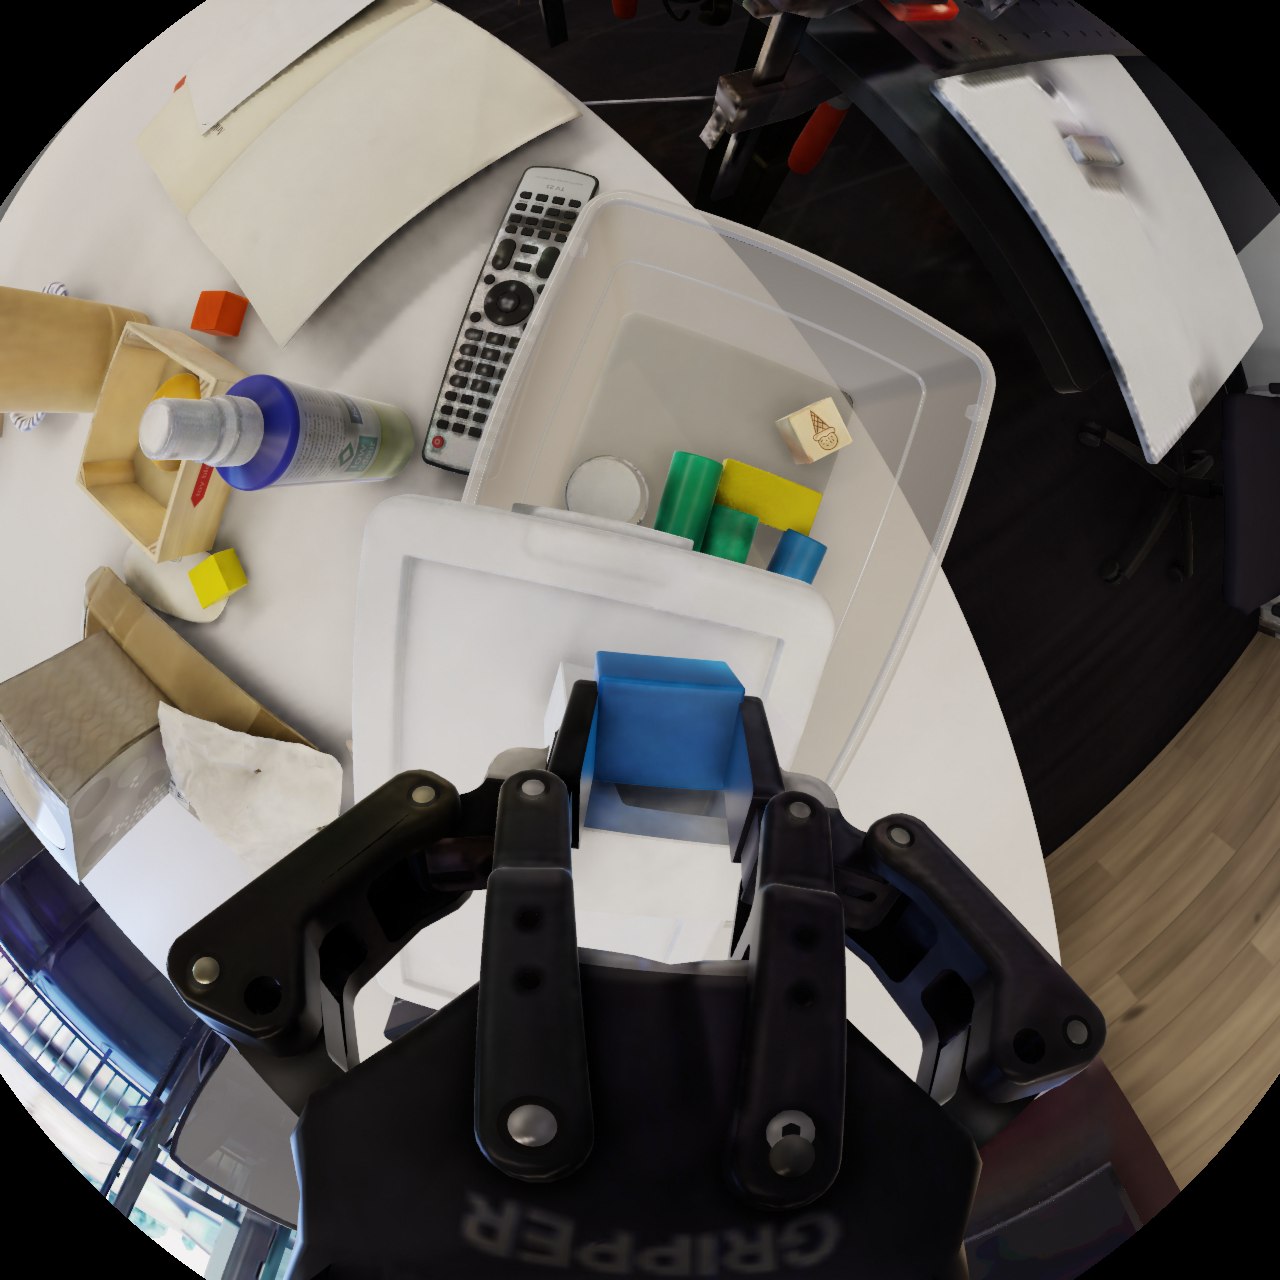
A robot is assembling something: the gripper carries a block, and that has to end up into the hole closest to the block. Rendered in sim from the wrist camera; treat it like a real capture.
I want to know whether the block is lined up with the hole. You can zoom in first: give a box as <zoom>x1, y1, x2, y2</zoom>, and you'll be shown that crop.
<zoom>540, 570, 900, 930</zoom>
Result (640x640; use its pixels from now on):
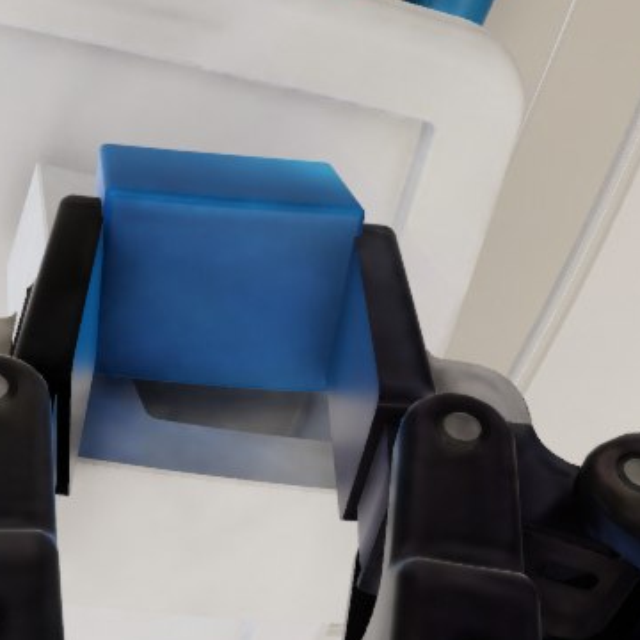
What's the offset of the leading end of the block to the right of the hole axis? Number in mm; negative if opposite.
-8.0
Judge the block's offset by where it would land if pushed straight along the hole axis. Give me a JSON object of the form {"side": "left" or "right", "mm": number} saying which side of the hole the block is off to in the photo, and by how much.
{"side": "left", "mm": 8.0}
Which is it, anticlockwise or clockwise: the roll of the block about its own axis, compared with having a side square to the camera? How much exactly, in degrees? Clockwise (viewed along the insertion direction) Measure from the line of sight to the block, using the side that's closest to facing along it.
6° anticlockwise
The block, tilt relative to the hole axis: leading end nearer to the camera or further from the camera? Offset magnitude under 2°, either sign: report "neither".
Further
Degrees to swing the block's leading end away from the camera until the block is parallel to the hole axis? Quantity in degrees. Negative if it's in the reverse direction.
-6
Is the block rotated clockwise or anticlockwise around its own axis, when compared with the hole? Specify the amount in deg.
10° clockwise
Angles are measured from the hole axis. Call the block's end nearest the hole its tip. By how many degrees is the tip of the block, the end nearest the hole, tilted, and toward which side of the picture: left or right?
11° to the right
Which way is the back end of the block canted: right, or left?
It's canted left.
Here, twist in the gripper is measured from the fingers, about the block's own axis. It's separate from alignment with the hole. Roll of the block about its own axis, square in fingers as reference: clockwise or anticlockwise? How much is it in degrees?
2° anticlockwise
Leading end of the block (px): [202, 355]
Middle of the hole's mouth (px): [242, 397]
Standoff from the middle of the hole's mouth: 4.9 mm
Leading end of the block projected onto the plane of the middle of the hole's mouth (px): [191, 382]
